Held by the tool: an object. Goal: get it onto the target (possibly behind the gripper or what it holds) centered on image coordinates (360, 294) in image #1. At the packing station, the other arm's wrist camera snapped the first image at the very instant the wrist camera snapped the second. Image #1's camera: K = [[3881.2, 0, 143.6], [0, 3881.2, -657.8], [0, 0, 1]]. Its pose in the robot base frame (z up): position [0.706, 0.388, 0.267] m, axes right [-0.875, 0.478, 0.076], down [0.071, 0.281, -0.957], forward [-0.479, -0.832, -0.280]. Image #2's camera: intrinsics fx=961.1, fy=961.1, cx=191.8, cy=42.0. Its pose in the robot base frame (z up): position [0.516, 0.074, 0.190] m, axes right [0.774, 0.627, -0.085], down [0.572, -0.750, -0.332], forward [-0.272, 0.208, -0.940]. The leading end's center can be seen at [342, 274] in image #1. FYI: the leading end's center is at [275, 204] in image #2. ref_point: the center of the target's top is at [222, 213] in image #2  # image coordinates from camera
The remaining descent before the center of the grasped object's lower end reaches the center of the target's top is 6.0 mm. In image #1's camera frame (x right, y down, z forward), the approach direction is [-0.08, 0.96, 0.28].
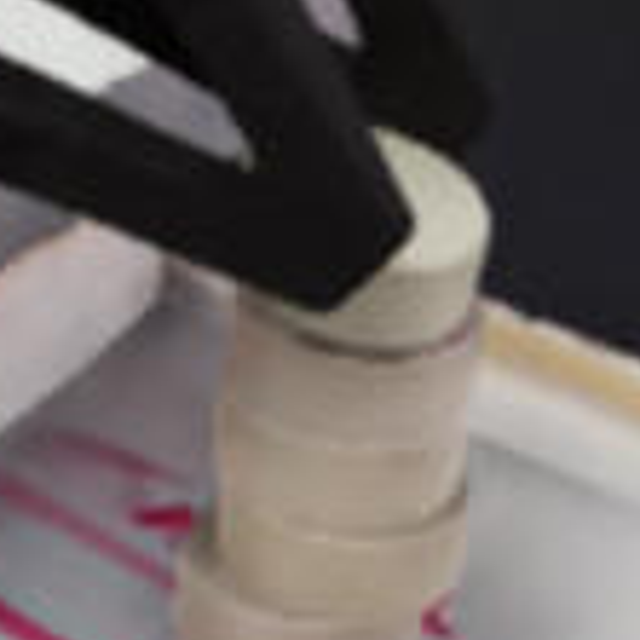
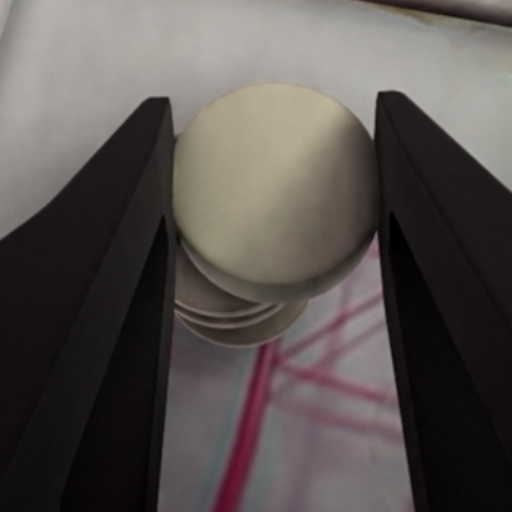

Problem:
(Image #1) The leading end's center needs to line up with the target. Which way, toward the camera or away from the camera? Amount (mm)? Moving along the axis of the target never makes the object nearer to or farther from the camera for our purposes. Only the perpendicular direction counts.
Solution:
6.9 mm away
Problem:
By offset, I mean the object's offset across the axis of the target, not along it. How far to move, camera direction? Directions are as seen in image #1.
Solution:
6.9 mm away from the camera.
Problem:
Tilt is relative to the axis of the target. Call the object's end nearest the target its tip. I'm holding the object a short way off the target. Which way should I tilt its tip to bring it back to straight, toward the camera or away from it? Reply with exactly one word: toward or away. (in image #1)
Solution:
toward
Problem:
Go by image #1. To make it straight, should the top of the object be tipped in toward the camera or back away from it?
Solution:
It should be tipped 2.8 degrees back away from the camera.
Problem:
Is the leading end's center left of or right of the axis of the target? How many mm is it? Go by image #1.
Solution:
2.0 mm left
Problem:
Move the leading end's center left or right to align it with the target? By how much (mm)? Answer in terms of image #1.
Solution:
2.0 mm right
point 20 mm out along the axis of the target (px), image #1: [377, 123]
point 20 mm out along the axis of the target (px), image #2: [213, 185]
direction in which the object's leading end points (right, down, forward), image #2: [0.08, 0.48, 0.87]
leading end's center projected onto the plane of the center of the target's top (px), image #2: [275, 212]
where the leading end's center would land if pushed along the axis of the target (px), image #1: [337, 325]
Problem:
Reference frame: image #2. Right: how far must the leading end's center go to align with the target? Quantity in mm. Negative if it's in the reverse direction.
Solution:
-7.2
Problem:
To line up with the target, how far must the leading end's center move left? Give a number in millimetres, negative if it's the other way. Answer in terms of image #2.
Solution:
7.2
